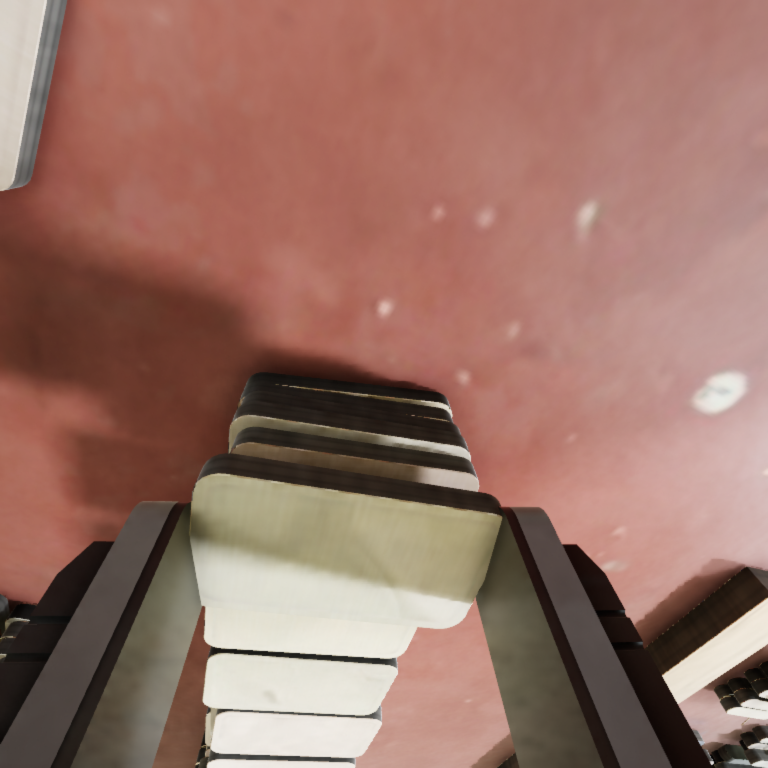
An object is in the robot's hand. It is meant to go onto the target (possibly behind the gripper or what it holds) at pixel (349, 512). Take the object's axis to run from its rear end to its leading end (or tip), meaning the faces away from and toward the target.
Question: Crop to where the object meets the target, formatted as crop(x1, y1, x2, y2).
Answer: crop(120, 220, 580, 680)
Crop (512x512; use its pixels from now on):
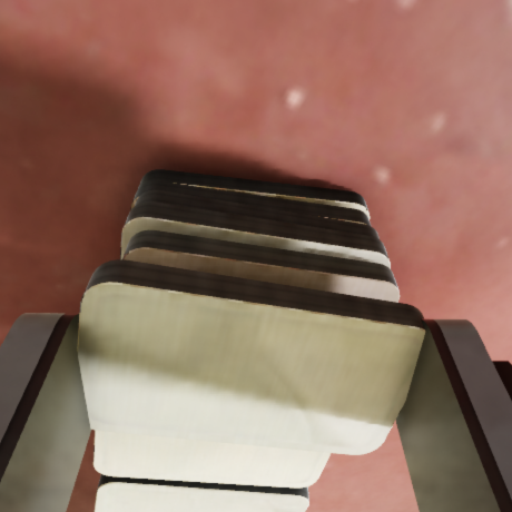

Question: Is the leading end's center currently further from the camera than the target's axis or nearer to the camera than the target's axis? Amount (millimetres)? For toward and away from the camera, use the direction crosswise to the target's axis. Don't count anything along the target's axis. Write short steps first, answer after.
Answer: Leading end at (252, 355), target at (255, 325)
Gap along the axis ≈ 11.7 mm
Pushed straight on, it lands at (253, 298)
Its miss has a component of 27.2 px nearer to the camera
Scale that way ≈ 4.03 px/mm
Offset = 27.2 / 4.03 = 6.7 mm
Final answer: 6.7 mm nearer

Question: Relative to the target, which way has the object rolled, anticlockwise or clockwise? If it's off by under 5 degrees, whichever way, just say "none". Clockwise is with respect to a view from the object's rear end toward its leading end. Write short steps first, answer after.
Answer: Across its leading end, its midline runs from (87, 333) to (398, 373)
Matched to the target, that would run from (87, 336) to (399, 371)
So it's rolled about 1° clockwise
Final answer: none

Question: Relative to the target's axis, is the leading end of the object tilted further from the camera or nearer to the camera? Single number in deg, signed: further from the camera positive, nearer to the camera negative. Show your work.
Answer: If it were straight, the object would be seen about 52° from end-on
It's seen about 48° from end-on
Its rear end leans 52 - 48 = 4° nearer to the camera, so its leading end points further from the camera
Final answer: 4

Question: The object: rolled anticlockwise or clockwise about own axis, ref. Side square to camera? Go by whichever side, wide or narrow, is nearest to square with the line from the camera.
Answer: Clockwise

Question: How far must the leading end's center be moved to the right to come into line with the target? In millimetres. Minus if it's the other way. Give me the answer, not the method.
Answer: 0.5

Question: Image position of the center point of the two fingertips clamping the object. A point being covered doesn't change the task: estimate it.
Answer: (252, 383)

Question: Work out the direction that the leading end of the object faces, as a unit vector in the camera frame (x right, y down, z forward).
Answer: [-0.07, -0.47, 0.88]

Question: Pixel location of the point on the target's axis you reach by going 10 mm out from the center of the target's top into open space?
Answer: (254, 373)
